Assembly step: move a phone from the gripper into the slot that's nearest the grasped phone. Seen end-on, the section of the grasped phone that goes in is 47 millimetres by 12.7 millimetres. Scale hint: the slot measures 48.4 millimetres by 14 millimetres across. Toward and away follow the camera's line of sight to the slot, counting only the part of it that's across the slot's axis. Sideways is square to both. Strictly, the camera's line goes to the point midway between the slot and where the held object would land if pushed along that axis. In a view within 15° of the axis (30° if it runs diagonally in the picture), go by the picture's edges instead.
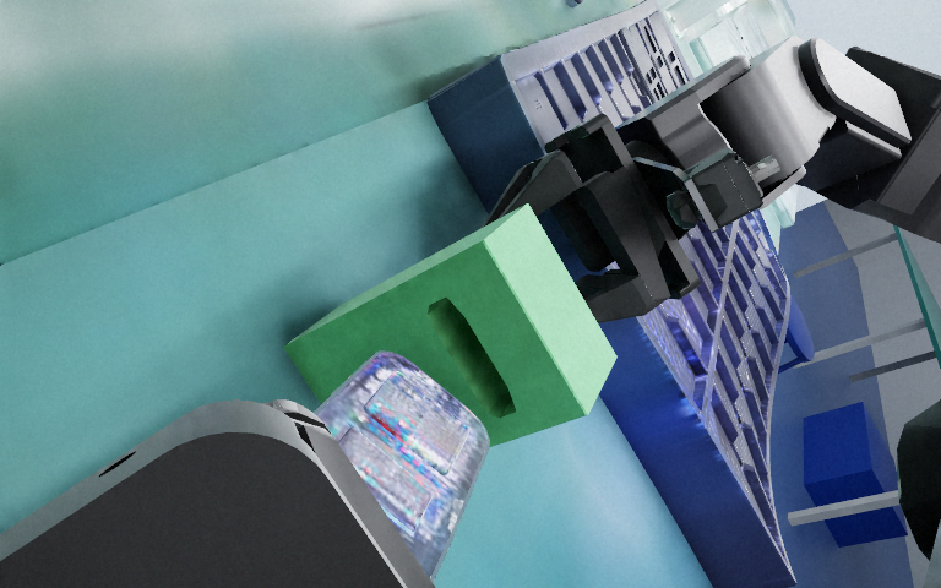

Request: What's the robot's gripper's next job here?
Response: Swing the phone's tail end 3.8° left and 10.9° to the far side, pivoting on its leading end. Turn it 21.1° clockwise, as seen from its tail end. Move the phone 0.16 cm right and 0.22 cm to the near side. Then slide it straight in.
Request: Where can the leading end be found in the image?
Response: (434, 394)
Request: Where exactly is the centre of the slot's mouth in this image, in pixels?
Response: (471, 359)
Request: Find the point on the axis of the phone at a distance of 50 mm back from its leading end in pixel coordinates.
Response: (379, 475)
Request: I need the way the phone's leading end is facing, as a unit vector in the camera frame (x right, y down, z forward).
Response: [0.24, -0.30, 0.92]
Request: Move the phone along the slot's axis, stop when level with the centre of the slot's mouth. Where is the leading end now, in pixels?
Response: (464, 360)
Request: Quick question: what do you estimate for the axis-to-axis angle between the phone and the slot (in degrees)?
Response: 11.6°
